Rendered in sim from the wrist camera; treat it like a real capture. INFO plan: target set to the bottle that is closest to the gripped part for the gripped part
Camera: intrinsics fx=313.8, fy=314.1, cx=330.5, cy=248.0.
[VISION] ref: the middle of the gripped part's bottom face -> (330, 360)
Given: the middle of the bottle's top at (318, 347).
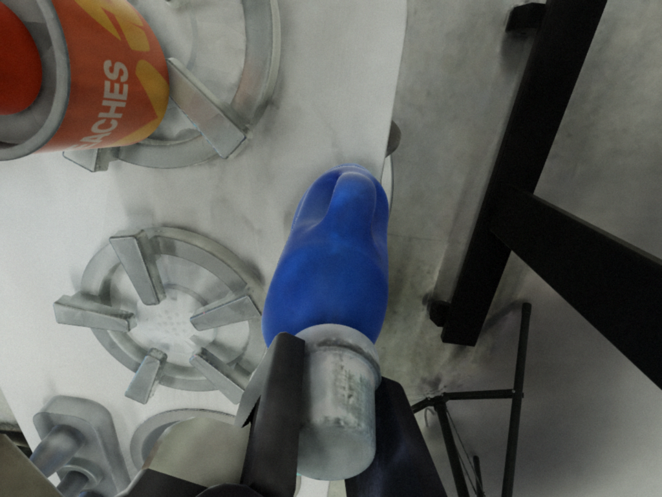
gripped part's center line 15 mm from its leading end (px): (328, 411)
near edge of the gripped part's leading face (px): (336, 323)
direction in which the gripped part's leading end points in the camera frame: [0.03, -0.43, 0.90]
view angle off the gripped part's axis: 45.1°
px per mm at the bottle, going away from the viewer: 2.8
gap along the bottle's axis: 4.1 mm
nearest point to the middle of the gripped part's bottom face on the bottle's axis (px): (316, 358)
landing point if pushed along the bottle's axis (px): (332, 349)
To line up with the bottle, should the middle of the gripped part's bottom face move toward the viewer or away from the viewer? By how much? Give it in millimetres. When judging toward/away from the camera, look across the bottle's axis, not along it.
0.3 mm toward
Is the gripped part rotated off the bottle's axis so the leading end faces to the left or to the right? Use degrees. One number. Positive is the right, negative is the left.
-3.2
